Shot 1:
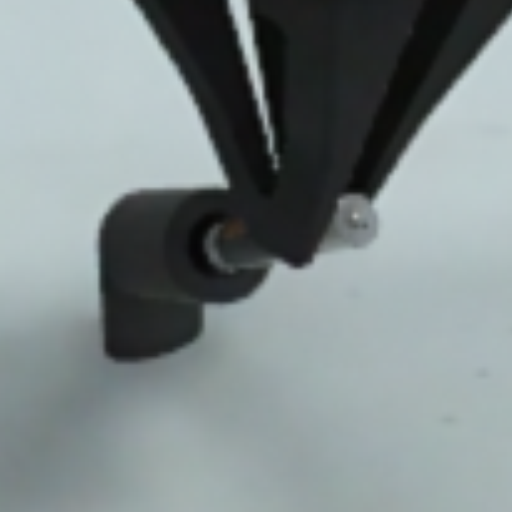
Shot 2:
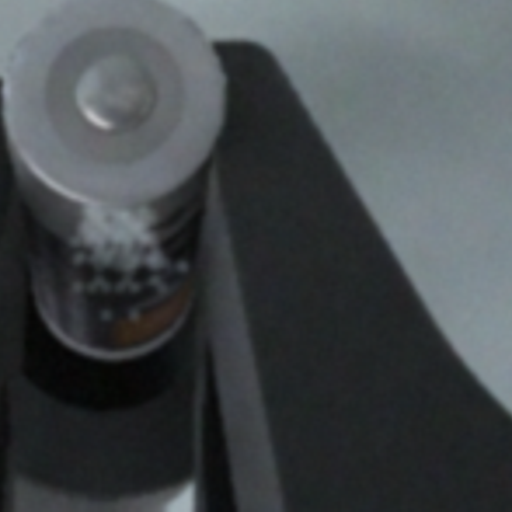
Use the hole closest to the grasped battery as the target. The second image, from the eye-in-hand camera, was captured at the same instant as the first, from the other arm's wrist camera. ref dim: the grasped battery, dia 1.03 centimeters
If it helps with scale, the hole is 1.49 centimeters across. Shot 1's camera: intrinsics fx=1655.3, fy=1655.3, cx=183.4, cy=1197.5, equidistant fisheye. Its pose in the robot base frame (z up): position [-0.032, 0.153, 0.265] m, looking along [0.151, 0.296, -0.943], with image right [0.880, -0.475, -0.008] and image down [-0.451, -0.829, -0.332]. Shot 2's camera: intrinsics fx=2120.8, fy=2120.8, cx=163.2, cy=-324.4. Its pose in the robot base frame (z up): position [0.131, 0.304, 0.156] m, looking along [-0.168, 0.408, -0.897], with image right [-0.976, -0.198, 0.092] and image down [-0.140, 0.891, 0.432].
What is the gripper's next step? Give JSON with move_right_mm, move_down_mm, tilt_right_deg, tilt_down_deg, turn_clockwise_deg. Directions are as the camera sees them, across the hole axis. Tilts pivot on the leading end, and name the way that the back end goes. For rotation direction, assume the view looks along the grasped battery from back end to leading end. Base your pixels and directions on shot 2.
{"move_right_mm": -0.3, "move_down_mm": 0.1, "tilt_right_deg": 11, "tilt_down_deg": -5, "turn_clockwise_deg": 0}

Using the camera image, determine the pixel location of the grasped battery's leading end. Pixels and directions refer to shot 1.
[225, 247]

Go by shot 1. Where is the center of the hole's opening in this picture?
[220, 245]

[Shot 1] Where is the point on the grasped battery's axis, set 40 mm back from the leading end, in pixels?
[346, 222]

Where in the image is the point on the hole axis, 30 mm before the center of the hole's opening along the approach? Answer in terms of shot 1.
[287, 249]

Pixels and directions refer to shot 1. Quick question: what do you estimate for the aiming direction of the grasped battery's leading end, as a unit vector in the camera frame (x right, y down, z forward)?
[-0.53, -0.35, 0.77]

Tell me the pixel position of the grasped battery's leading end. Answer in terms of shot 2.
[114, 278]

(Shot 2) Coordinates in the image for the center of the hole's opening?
[101, 291]

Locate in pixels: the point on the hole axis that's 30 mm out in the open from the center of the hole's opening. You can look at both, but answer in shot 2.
[210, 138]

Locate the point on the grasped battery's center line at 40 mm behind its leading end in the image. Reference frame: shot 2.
[114, 113]

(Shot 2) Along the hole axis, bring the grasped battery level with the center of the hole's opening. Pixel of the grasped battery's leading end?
[106, 289]

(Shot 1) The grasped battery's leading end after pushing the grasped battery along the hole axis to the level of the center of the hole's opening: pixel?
[219, 246]
